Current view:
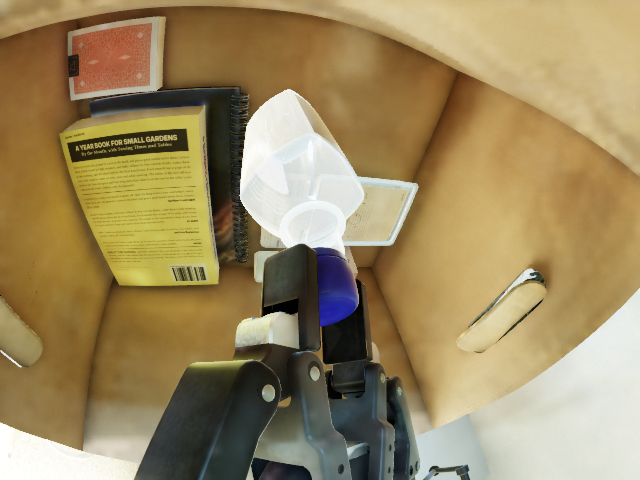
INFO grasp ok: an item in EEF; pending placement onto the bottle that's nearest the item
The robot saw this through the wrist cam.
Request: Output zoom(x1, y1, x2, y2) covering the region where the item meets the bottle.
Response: zoom(260, 200, 380, 320)
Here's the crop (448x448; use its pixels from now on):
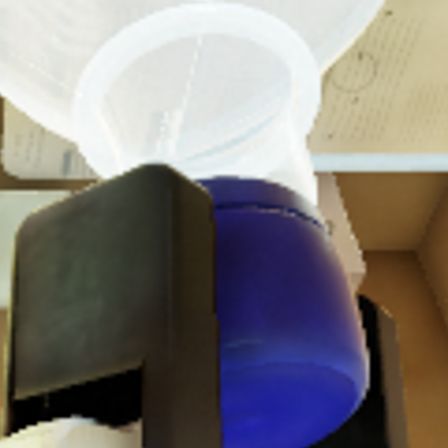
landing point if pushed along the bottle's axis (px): (191, 222)
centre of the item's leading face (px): (198, 255)
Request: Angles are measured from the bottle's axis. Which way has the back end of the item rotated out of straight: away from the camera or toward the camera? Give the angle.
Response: Away from the camera, 6°
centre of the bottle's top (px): (226, 209)
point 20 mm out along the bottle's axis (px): (262, 343)
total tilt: 6°
